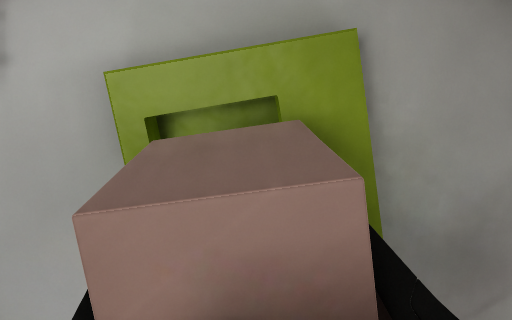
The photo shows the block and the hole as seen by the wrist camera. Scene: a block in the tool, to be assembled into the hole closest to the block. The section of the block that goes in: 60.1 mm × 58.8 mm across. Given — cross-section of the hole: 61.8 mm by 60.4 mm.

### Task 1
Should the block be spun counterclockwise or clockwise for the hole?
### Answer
Counterclockwise

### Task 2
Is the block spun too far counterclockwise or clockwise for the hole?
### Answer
Clockwise

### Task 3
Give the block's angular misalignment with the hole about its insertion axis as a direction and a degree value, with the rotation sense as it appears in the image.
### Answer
clockwise 1.8 deg

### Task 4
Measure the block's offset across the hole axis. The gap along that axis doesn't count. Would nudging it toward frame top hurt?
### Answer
No

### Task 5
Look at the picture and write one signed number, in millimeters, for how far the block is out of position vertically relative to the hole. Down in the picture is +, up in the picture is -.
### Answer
+5.4 mm

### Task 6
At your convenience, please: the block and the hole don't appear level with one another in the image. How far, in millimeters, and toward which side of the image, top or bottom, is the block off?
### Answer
Toward the bottom, 5.4 mm

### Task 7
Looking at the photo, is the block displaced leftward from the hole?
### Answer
No

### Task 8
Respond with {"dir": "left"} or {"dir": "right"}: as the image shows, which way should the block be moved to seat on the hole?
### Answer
{"dir": "left"}

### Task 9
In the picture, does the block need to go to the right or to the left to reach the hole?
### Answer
It needs to go to the left.
